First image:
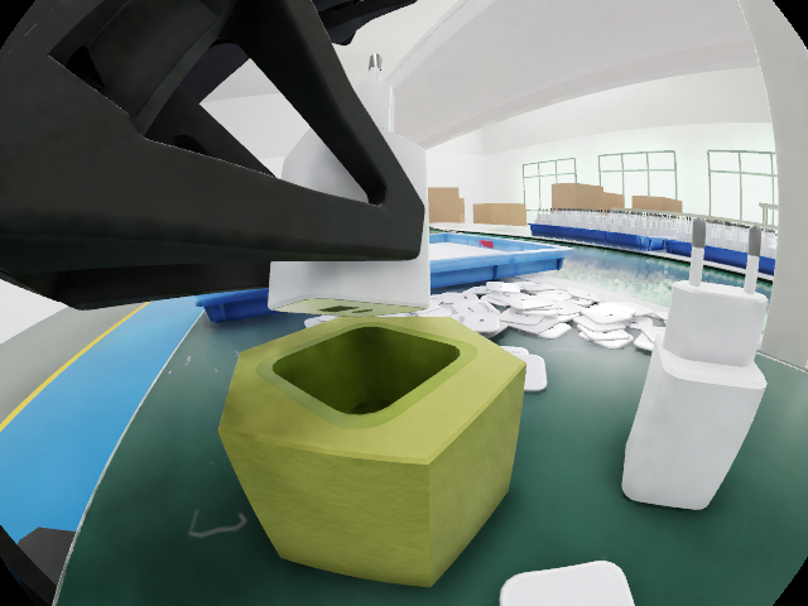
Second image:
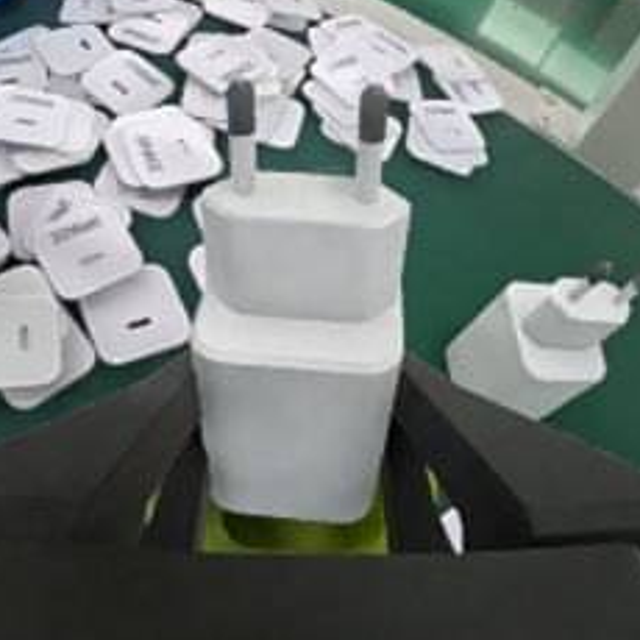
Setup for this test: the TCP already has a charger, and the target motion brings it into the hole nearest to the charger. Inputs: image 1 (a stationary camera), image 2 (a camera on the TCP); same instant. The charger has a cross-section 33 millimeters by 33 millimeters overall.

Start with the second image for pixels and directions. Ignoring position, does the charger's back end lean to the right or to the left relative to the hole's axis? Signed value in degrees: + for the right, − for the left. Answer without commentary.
-12
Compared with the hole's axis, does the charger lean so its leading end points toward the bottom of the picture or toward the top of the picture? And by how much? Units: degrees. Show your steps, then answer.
Leading end at (296, 453)
50 mm back along its center line: (303, 262)
If it were straight, that would be at (384, 353)
The difference has a component of 97.9 px toward the top of the picture
At about 5.76 px/mm, that's 97.9 / 5.76 = 17.0 mm
Its back end leans asin(17.0 / 50) = 20° that way, so its leading end points toward the bottom of the picture
=> Down, 20 degrees
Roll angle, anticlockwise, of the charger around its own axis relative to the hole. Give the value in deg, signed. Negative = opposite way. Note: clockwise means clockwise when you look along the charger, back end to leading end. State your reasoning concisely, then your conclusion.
Across its leading end, its midline runs from (219, 446) to (373, 460)
Matched to the hole, that would run from (218, 456) to (372, 450)
So it's rolled about 9° clockwise
=> -9
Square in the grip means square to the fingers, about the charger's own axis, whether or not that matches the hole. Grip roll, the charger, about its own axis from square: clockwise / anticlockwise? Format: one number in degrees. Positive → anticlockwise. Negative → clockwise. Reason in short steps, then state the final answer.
Across its leading end, its midline runs from (219, 446) to (373, 460)
Square in the fingers, that would run from (218, 452) to (373, 454)
So it's rolled about 6° clockwise
=> -6
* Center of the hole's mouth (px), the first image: (364, 359)
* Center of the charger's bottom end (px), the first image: (345, 310)
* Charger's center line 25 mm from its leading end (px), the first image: (348, 215)
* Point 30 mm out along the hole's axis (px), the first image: (352, 236)
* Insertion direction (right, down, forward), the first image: [0.06, 0.96, 0.27]
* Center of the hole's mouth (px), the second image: (304, 469)
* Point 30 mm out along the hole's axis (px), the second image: (346, 427)
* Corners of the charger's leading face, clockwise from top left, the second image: (232, 390), (375, 402), (370, 527), (205, 510)
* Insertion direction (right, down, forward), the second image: [-0.19, 0.41, 0.89]
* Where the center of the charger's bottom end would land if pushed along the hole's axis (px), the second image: (282, 468)
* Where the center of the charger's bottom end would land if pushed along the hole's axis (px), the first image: (350, 354)
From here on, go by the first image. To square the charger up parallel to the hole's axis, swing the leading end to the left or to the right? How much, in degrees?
Right, 7 degrees
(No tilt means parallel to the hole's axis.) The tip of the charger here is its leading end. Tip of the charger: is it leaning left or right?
Left.
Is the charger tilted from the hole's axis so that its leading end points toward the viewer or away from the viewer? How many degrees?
Toward, 23 degrees
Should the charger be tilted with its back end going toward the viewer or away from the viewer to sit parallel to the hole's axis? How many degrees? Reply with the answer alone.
Toward, 23 degrees
